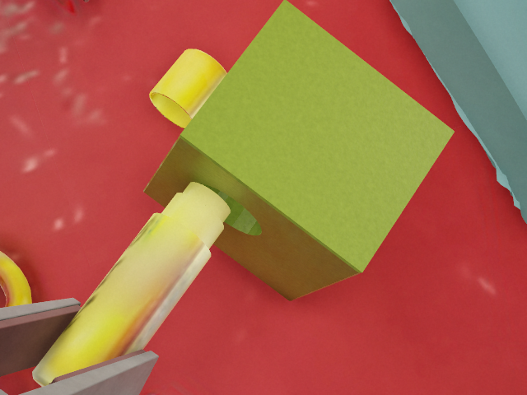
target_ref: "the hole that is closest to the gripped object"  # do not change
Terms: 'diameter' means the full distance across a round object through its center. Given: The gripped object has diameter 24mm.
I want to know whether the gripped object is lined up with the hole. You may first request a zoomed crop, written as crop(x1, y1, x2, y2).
crop(0, 75, 320, 395)
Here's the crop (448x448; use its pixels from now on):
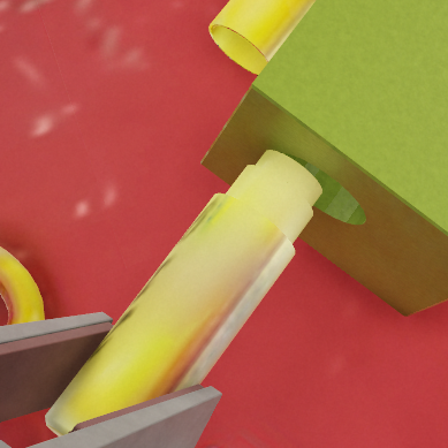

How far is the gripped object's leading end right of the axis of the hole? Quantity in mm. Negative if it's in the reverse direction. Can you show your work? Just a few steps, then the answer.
Leading end at (293, 172), hole at (318, 189)
Gap along the axis ≈ 0.4 mm
Pushed straight in, it lands at (294, 171)
Its miss has a component of 29.8 px left
Scale that way ≈ 4.09 px/mm
Offset = 29.8 / 4.09 = 7.3 mm
Final answer: -7.3

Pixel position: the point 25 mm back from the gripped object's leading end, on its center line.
(233, 252)

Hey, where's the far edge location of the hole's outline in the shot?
(308, 201)

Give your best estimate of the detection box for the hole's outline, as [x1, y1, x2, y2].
[271, 152, 366, 224]

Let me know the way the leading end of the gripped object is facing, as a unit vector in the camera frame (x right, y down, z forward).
[0.56, -0.77, 0.33]

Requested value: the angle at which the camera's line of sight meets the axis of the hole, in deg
73

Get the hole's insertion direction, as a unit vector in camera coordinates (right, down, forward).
[0.55, -0.77, 0.32]

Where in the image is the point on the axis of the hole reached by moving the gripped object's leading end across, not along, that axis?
(317, 190)

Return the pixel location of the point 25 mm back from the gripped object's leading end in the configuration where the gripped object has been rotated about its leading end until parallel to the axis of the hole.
(234, 253)
